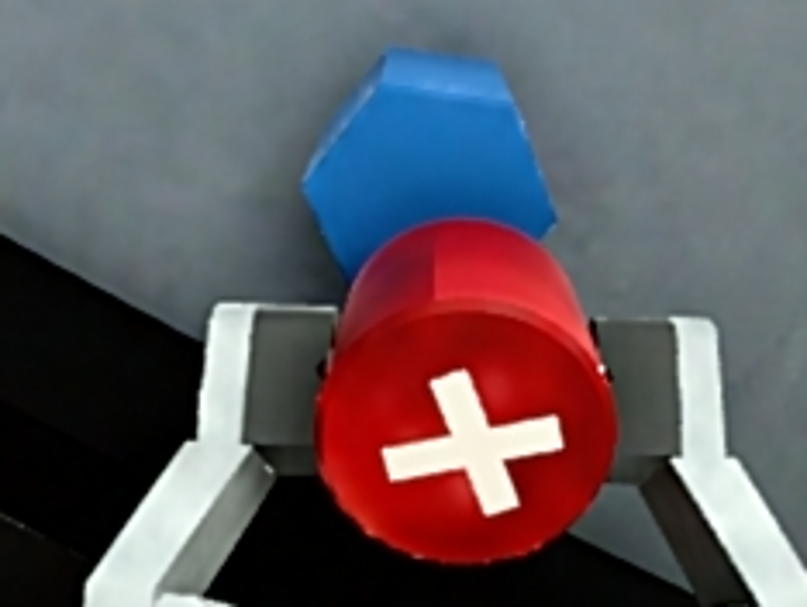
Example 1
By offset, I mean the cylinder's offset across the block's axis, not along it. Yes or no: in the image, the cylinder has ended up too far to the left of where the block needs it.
No

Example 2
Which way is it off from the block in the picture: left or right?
Right

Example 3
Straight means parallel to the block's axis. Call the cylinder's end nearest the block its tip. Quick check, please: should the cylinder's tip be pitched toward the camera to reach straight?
Yes

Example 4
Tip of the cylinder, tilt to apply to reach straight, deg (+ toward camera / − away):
4.2°

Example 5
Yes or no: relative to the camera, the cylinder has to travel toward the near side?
Yes
